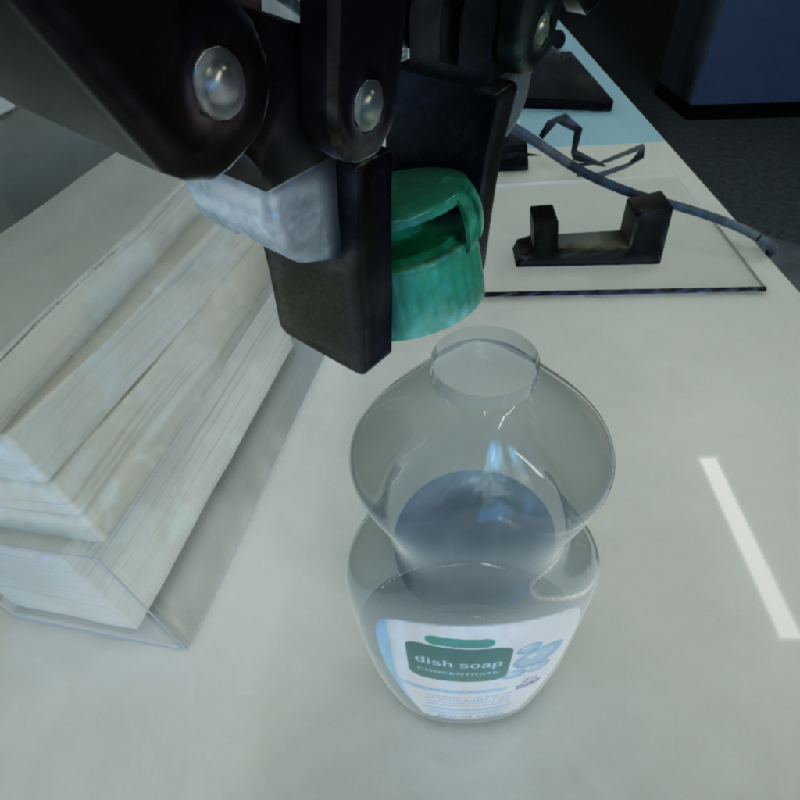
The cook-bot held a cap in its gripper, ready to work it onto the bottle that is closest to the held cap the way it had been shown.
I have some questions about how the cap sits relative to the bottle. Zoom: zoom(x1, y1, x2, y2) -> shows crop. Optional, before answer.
zoom(200, 70, 680, 550)
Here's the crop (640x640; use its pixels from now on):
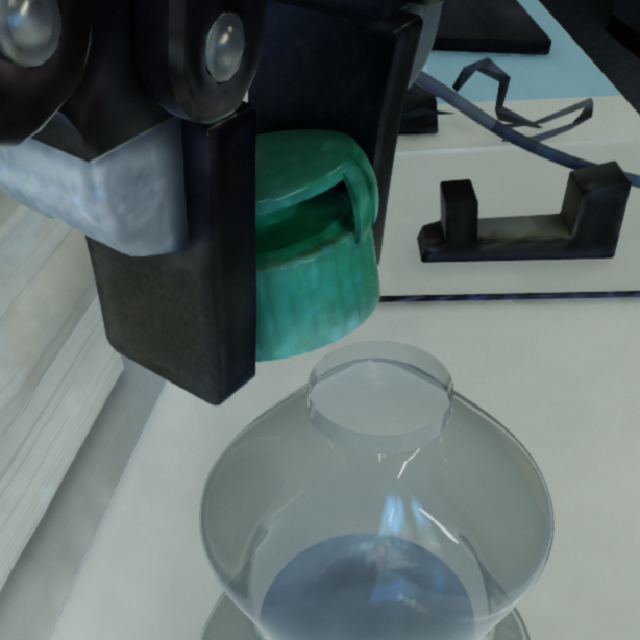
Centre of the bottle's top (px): (378, 403)
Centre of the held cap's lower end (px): (279, 307)
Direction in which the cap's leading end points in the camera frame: [0.21, 0.77, 0.61]
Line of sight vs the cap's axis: 63°
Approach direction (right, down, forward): [0.07, 0.70, 0.71]

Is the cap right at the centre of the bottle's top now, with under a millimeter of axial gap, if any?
No
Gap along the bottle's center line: 18.9 mm
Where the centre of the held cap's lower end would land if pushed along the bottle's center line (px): (285, 401)
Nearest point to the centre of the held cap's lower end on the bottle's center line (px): (385, 308)

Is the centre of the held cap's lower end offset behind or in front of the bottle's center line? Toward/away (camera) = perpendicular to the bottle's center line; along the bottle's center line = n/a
Behind

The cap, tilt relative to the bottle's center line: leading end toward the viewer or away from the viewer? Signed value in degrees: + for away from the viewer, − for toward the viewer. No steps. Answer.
-6

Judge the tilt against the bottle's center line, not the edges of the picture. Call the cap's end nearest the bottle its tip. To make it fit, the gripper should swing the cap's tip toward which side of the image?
Left

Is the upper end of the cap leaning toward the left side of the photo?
Yes
